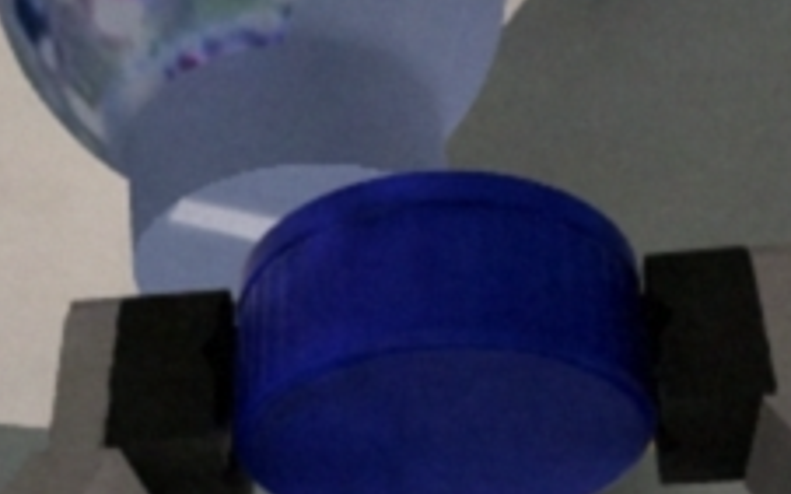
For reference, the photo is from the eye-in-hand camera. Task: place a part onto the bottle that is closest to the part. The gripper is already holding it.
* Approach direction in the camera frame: [-0.20, -0.82, 0.54]
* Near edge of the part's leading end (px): x=428, y=167
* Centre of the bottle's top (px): x=302, y=264
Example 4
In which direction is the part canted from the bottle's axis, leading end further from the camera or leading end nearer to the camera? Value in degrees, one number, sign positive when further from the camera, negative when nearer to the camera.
1
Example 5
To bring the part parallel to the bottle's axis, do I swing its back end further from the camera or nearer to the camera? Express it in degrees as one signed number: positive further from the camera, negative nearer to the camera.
1
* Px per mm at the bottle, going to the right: 9.5
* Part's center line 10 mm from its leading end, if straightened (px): x=459, y=378
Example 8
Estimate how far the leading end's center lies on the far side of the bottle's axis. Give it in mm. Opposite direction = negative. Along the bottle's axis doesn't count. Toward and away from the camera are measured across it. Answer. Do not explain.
-3.2
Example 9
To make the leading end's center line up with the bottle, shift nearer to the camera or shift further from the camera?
Further
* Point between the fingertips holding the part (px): x=440, y=291
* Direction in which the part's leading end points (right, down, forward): [-0.07, -0.82, 0.57]
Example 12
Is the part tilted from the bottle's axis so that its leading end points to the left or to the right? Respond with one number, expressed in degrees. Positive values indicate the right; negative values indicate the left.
8
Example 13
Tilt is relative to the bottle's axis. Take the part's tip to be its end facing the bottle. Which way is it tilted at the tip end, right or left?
right
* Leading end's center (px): x=441, y=294
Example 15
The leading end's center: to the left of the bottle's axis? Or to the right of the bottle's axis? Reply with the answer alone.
Right
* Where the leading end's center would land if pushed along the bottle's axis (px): x=426, y=224
